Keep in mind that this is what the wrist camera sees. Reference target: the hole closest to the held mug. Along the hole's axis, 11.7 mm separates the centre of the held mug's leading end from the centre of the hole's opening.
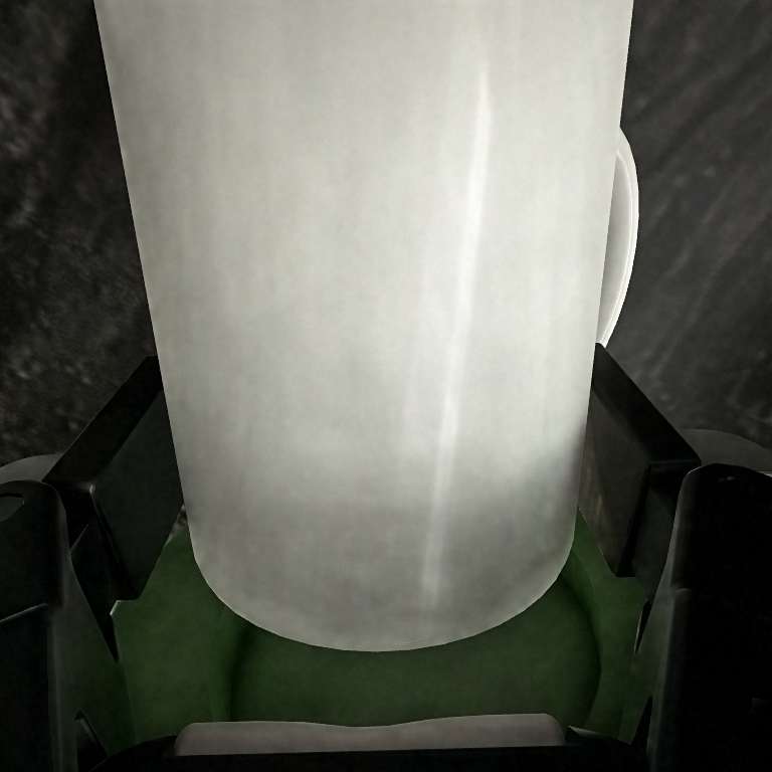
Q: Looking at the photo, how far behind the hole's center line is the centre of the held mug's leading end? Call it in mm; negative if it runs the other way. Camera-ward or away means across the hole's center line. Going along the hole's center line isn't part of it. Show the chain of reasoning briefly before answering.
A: Leading end at (383, 516), hole at (397, 607)
Gap along the axis ≈ 11.7 mm
Pushed straight in, it lands at (393, 557)
Its miss has a component of 48.4 px away from the viewer
Scale that way ≈ 4.15 px/mm
Offset = 48.4 / 4.15 = 11.7 mm
Answer: 11.7

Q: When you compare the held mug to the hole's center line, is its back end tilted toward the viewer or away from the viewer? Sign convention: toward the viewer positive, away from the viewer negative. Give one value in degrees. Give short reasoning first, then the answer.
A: If it were straight, the held mug would be seen about 47° from end-on
It's seen about 56° from end-on
Its back end leans 56 - 47 = 9° away from the viewer, so its leading end points toward the viewer
Answer: -9

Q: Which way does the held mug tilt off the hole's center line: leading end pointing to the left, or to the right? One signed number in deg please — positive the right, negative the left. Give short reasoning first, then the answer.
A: Leading end at (383, 516)
50 mm back along its center line: (374, 253)
If it were straight, that would be at (320, 271)
The difference has a component of 60.0 px to the right
At about 6.44 px/mm, that's 60.0 / 6.44 = 9.3 mm
Its back end leans asin(9.3 / 50) = 11° that way, so its leading end points to the left
Answer: -11

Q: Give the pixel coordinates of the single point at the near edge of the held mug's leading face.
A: (429, 655)

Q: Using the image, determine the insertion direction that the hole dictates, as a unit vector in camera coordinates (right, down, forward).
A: [0.18, 0.85, 0.50]

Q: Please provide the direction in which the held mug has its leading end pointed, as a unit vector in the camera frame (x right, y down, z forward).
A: [0.03, 0.94, 0.34]

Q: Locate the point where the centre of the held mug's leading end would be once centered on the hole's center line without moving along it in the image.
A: (386, 564)
